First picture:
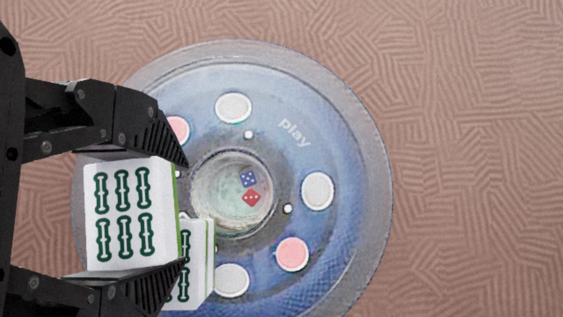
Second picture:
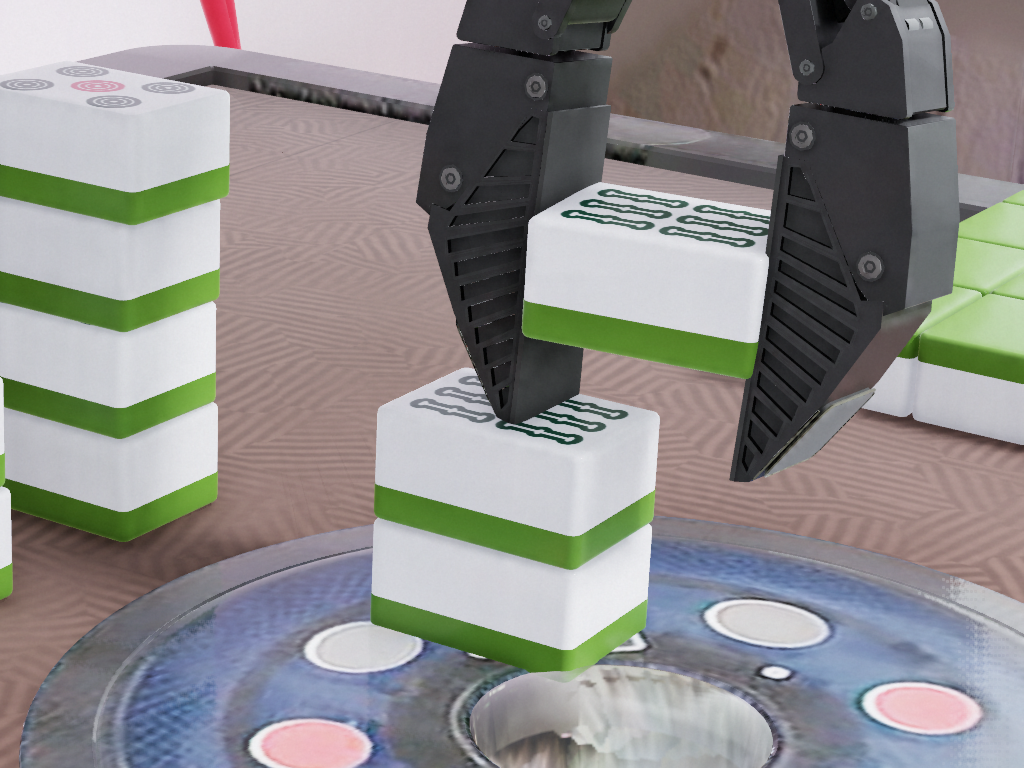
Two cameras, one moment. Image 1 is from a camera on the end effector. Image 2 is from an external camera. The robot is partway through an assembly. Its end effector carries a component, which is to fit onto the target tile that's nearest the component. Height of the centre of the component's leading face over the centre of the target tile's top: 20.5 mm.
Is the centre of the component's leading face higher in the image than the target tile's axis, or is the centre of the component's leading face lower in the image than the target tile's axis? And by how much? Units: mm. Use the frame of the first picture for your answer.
higher, 30.3 mm
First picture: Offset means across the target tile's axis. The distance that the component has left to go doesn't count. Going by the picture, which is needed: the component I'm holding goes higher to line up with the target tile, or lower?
lower
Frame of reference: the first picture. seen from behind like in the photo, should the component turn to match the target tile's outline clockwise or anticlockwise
clockwise
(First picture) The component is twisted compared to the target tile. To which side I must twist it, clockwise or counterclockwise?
Clockwise
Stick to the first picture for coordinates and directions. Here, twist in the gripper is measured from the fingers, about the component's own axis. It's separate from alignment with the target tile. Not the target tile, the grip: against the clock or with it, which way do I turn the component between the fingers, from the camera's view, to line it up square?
with
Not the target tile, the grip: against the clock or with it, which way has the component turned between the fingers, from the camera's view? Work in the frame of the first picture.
against
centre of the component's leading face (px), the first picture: (145, 213)
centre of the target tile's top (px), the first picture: (167, 265)
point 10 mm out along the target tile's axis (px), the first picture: (161, 268)
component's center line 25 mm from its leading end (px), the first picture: (123, 213)
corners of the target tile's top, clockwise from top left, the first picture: (138, 221), (199, 220), (197, 311), (133, 311)
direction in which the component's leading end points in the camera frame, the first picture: [0.00, 0.15, 0.99]
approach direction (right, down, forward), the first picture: [0.01, 0.14, 0.99]
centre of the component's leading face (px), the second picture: (665, 336)
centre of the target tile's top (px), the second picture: (519, 408)
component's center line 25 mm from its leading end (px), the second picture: (674, 217)
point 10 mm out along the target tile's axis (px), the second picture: (521, 363)
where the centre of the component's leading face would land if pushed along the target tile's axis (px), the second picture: (658, 431)
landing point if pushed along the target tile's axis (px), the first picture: (159, 212)
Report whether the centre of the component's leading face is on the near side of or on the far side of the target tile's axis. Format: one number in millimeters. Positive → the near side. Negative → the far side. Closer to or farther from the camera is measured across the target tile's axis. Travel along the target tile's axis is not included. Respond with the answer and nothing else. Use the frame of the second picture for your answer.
8.9
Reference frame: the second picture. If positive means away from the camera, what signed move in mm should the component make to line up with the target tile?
+8.9 mm
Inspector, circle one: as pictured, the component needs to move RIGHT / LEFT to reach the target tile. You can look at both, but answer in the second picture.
Left
